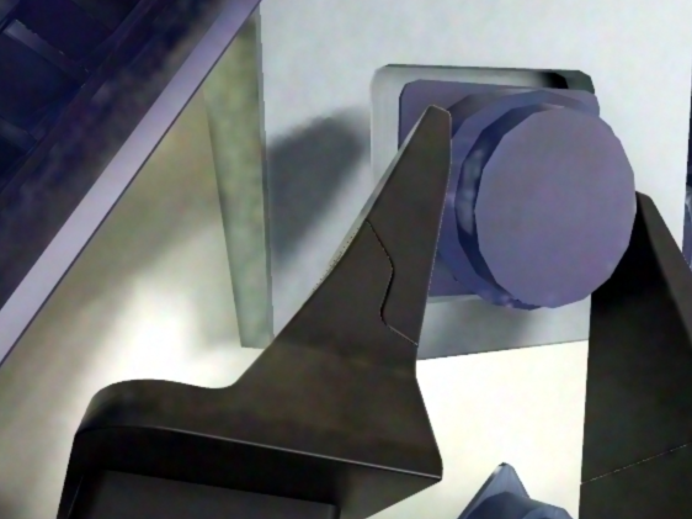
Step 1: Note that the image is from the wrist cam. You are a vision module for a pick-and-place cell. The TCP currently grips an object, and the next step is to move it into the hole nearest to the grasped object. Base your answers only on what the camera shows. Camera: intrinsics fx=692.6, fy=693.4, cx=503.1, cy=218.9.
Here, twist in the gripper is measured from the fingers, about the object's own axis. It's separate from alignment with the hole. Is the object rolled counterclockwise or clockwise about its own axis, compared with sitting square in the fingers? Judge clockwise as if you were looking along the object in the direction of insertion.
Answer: counterclockwise

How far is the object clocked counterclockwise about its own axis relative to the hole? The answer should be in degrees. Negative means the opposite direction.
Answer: -2.2

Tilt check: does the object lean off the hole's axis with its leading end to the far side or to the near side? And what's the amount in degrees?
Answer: 0.7 degrees to the near side

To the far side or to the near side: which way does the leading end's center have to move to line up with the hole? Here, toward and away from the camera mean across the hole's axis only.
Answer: near side

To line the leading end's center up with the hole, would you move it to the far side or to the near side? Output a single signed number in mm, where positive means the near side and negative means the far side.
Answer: +2.1

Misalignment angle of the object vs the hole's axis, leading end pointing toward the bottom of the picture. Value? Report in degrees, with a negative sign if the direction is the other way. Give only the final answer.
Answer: +0.5

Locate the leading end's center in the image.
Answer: (498, 190)

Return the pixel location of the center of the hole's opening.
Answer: (487, 185)

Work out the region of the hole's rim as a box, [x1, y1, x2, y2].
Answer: [369, 63, 595, 308]

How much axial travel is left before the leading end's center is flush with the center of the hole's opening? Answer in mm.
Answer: 1.0 mm

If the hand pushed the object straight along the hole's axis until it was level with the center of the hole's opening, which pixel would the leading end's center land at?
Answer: (496, 189)
